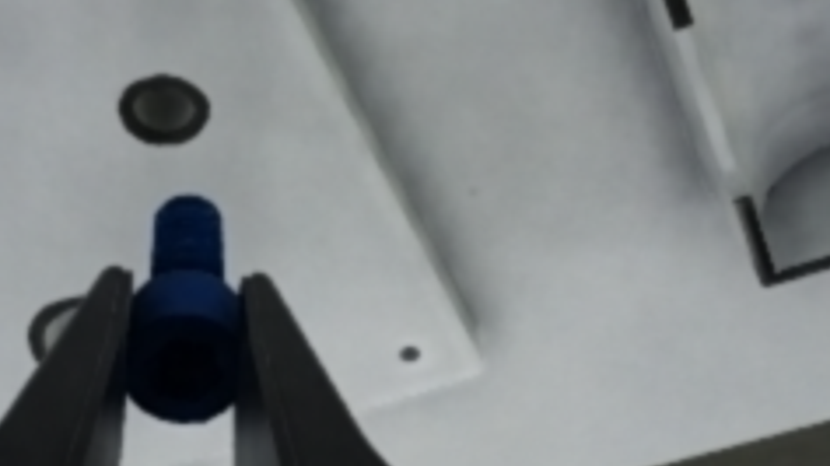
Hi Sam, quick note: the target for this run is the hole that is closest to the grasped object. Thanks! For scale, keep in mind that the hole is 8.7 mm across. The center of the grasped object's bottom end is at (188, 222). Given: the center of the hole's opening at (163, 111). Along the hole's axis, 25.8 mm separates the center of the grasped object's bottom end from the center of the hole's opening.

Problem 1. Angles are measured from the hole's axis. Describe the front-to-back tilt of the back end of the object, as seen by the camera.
Leaning toward the camera
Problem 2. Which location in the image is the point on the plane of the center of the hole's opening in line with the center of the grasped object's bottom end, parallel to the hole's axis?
(195, 94)
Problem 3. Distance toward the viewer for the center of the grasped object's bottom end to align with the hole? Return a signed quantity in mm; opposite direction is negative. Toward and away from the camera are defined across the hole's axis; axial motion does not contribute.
-3.3
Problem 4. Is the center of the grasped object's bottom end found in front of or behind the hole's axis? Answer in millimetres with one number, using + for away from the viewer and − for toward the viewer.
-3.3
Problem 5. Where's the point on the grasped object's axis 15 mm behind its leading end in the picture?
(184, 294)
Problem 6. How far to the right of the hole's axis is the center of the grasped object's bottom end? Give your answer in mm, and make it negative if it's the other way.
4.3
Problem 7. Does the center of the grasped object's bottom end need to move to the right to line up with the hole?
no
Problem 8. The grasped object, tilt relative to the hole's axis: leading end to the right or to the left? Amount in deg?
0 degrees
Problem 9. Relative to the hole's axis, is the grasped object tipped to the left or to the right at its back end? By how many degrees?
0 degrees
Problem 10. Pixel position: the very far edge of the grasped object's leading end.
(185, 253)
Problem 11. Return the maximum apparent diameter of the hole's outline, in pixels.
62
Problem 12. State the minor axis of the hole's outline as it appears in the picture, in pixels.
49
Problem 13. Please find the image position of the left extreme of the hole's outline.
(132, 109)
